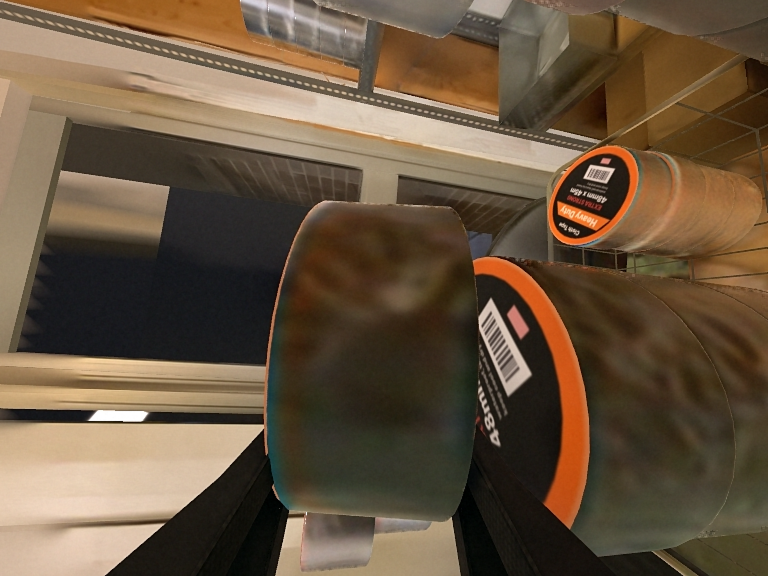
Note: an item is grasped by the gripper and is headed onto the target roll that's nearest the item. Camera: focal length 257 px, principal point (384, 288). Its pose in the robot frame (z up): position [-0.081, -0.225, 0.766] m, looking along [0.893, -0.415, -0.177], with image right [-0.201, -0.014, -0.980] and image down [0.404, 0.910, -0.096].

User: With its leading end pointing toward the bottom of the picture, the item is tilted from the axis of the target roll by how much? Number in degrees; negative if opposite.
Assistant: 1
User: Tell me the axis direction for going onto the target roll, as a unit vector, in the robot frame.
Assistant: [0.00, 0.00, -1.00]
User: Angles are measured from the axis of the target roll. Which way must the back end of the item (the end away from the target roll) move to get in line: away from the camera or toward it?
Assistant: Toward it
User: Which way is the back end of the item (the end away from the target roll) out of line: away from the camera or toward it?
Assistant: Away from the camera
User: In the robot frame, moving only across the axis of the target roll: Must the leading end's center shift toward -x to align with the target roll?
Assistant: No
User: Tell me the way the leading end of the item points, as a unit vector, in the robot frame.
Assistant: [-0.19, 0.05, -0.98]
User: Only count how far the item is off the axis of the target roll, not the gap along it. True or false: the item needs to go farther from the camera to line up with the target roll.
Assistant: True
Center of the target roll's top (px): (470, 380)
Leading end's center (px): (434, 346)
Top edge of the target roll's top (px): (465, 263)
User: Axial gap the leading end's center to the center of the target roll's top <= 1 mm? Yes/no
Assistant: No
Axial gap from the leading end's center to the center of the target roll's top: 21.5 mm
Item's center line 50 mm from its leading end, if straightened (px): (327, 340)
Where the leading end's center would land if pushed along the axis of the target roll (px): (475, 349)
